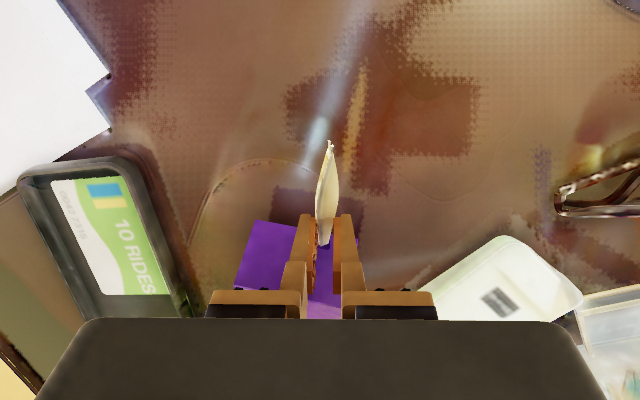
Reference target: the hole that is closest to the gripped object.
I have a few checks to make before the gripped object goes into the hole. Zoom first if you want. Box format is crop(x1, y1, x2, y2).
crop(290, 180, 390, 280)
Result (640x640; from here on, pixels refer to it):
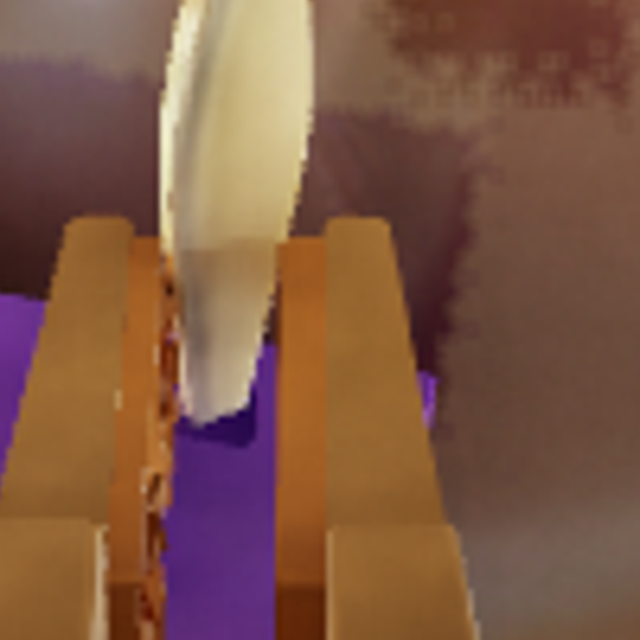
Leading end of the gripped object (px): (215,408)
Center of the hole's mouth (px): (198,410)
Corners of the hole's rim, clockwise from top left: (145,371), (265,394), (252,449), (131,426)
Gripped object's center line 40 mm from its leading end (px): (238,82)
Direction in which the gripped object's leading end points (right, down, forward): [-0.03, 0.57, 0.82]
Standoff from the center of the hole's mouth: 16 mm
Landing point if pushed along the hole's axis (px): (213,508)
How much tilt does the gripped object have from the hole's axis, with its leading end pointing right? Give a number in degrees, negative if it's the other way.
-2
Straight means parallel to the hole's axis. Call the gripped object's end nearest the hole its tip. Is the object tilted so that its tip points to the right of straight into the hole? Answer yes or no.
no
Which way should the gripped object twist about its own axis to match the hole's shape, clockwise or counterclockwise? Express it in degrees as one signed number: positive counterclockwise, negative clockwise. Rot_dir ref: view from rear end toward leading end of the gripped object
-37
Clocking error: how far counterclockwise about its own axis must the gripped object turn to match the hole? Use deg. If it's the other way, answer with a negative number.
-37
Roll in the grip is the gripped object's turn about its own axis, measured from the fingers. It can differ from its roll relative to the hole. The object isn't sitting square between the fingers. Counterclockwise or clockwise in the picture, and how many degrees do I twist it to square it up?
Clockwise, 26°
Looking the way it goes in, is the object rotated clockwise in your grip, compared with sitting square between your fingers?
No
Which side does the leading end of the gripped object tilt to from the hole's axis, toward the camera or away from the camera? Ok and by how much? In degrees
Toward, 2 degrees
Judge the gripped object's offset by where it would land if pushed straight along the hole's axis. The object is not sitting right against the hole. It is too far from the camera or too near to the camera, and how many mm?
Too near to the camera, by 8 mm.
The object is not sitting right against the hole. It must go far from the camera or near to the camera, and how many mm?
Far from the camera, by 8 mm.
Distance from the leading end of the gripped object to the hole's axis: 9 mm
